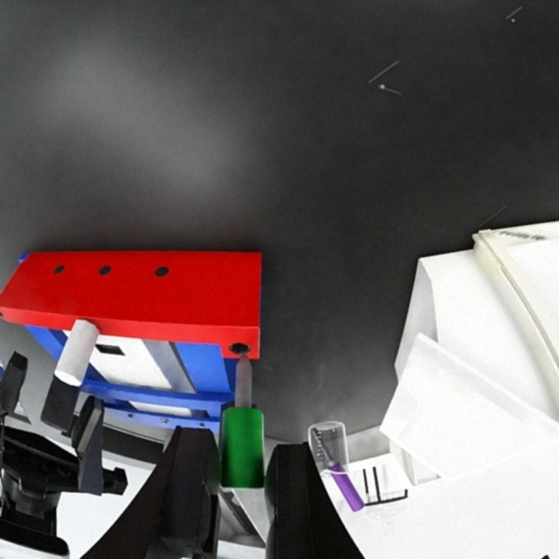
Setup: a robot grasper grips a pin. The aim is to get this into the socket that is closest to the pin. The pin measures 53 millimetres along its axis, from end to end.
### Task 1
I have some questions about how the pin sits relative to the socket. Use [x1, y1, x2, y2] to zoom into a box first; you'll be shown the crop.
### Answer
[180, 320, 300, 440]
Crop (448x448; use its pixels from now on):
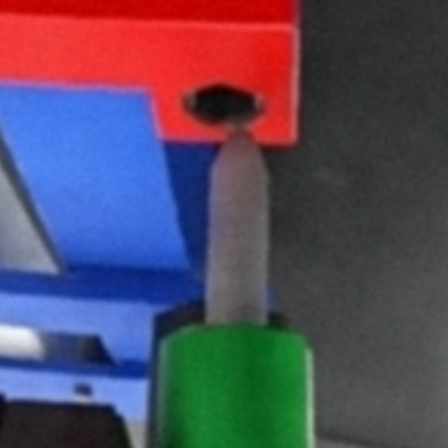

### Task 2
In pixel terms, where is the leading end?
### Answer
(240, 132)

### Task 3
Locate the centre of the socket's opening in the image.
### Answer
(223, 108)

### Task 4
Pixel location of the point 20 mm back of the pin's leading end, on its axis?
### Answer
(237, 304)

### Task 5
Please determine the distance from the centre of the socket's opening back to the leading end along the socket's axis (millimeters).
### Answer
3

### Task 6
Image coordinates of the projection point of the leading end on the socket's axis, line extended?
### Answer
(221, 131)

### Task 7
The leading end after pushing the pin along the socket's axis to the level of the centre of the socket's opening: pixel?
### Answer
(241, 108)

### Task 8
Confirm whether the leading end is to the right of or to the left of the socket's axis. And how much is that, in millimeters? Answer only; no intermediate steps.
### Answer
2 mm right

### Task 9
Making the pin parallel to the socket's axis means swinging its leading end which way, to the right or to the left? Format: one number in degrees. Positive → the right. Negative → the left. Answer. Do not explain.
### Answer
1

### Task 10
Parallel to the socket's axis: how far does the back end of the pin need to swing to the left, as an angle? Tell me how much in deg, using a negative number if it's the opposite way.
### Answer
1

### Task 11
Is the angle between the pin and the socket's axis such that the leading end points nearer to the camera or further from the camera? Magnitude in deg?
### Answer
1 degree nearer
